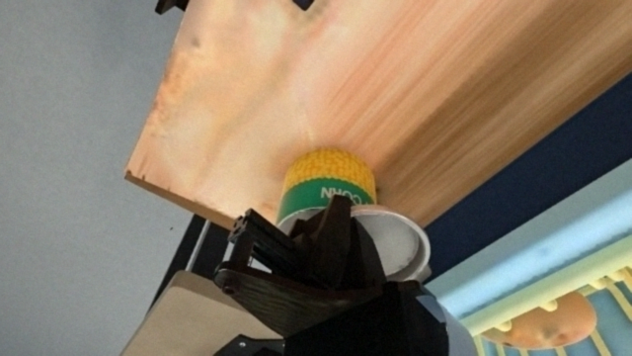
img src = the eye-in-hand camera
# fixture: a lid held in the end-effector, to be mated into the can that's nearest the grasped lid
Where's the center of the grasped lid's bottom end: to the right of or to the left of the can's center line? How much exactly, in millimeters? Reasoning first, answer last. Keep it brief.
Leading end at (367, 243), can at (325, 246)
Gap along the axis ≈ 3.4 mm
Pushed straight in, it lands at (367, 238)
Its miss has a component of 41.7 px to the right
Scale that way ≈ 1.82 px/mm
Offset = 41.7 / 1.82 = 22.9 mm
Answer: right, 22.9 mm
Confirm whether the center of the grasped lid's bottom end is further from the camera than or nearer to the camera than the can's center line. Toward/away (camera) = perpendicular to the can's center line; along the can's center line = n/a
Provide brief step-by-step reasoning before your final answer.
Leading end at (367, 243), can at (325, 246)
Gap along the axis ≈ 3.4 mm
Pushed straight in, it lands at (367, 238)
Its miss has a component of 9.0 px nearer to the camera
Scale that way ≈ 1.2 px/mm
Offset = 9.0 / 1.2 = 7.5 mm
Answer: nearer
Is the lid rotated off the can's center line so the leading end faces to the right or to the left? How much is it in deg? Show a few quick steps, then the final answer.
Leading end at (367, 243)
10 mm back along its center line: (368, 257)
If it were straight, that would be at (368, 258)
The difference has a component of 0.4 px to the right
At about 1.98 px/mm, that's 0.4 / 1.98 = 0.2 mm
Its tail end leans asin(0.2 / 10) = 1° that way, so its leading end points to the left
Answer: left, 1 degree
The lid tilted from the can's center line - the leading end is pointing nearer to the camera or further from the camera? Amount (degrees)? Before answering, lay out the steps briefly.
If it were straight, the lid would be seen about 50° from end-on
It's seen about 46° from end-on
Its tail end leans 50 - 46 = 4° nearer to the camera, so its leading end points further from the camera
Answer: further, 4 degrees
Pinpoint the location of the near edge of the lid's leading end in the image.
(369, 203)
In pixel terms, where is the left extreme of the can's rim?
(274, 244)
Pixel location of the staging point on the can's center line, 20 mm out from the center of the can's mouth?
(323, 276)
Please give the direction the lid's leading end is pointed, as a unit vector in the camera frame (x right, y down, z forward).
[0.06, -0.59, 0.81]
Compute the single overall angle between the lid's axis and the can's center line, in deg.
4 degrees
